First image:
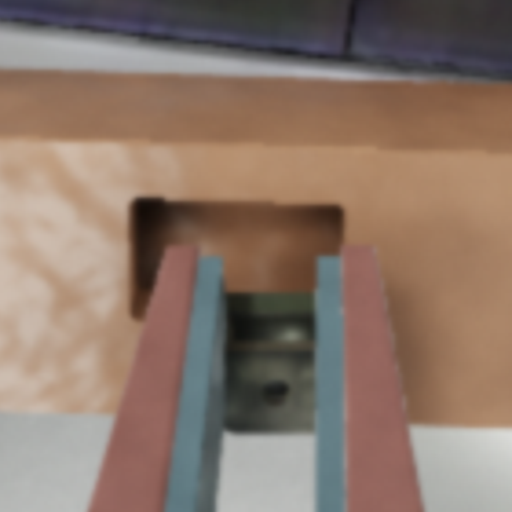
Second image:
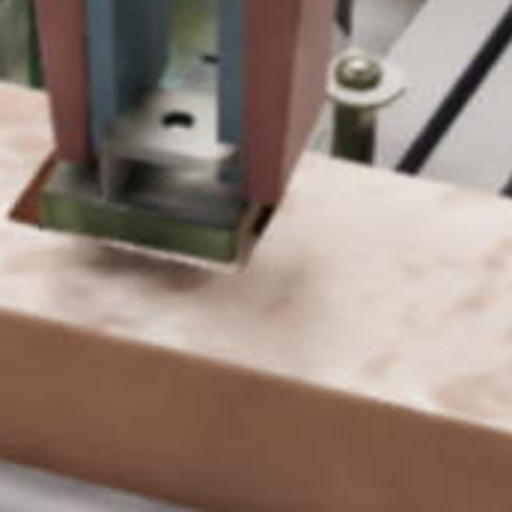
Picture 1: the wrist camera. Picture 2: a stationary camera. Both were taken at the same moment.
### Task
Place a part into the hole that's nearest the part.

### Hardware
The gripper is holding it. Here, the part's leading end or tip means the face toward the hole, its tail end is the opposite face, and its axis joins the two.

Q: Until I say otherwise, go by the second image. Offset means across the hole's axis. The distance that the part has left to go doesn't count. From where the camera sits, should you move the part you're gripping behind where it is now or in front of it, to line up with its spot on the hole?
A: Behind
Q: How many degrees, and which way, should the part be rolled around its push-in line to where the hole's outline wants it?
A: 2.9° clockwise.
